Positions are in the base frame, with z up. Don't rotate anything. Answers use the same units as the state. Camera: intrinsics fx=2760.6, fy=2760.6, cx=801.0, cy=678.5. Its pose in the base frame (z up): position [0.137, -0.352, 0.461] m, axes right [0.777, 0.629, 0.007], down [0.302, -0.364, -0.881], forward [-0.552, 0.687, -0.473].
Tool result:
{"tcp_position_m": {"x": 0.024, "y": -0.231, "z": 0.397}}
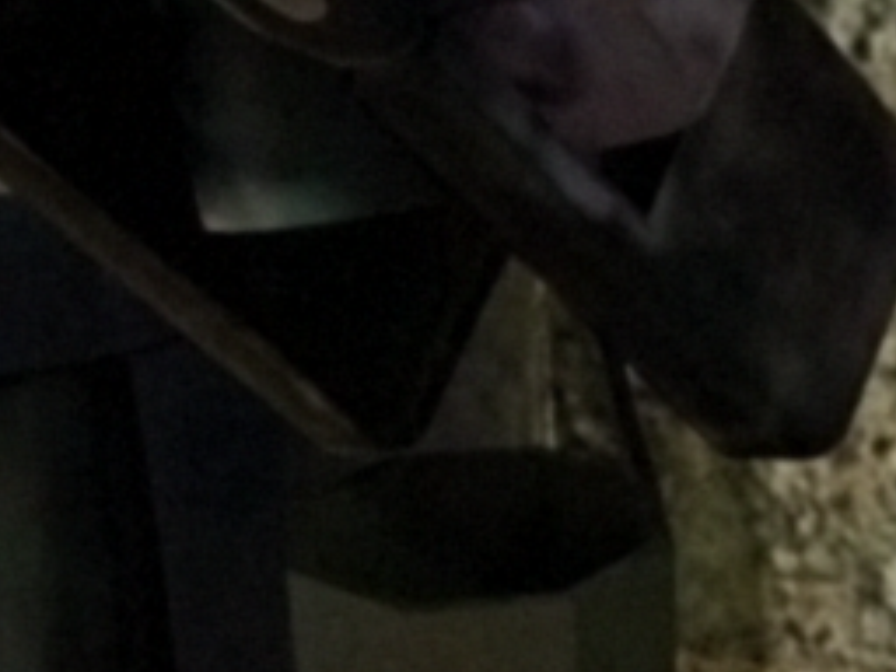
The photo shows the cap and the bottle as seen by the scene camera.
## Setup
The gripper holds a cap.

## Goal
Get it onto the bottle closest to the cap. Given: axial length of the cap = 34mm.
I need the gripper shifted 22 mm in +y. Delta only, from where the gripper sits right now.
{"x": 0.000, "y": 0.022, "z": 0.000}
